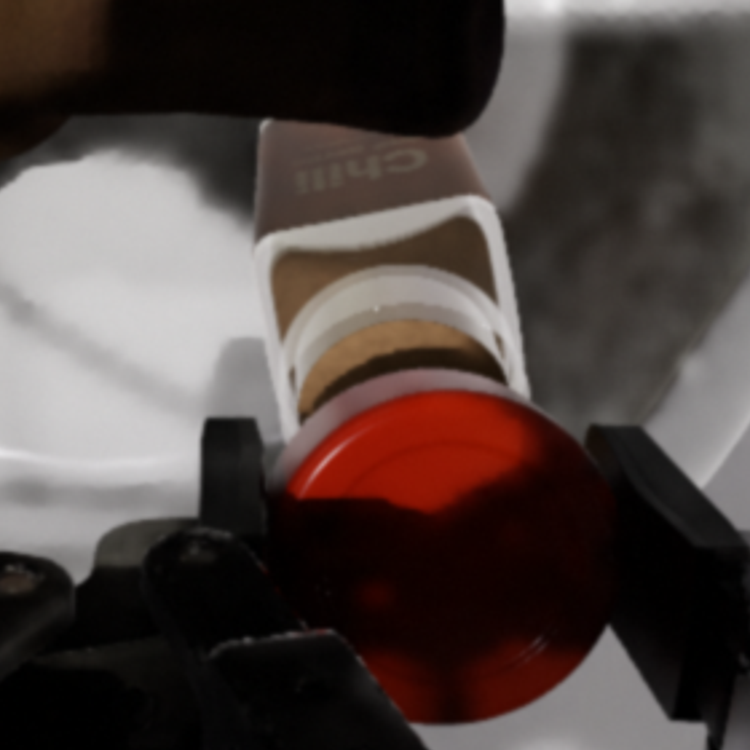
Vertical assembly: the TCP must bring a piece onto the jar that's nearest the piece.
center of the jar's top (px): (404, 413)
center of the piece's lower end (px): (424, 527)
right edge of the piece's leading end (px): (588, 498)
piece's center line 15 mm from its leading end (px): (447, 564)
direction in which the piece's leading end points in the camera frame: [0.04, -0.15, 0.99]
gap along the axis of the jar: 27 mm
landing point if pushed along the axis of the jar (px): (406, 424)

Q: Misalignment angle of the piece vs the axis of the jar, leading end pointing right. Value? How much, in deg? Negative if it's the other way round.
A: -7

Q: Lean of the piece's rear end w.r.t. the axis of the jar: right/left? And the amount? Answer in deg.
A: right, 7 deg

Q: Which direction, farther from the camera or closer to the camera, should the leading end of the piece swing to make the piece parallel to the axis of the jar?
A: closer

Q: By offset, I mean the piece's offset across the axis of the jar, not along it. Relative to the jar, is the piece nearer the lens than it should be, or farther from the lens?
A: Farther

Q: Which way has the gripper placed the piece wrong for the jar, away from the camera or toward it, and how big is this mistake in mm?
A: Away from the camera, 2 mm.
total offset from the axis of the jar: 2 mm
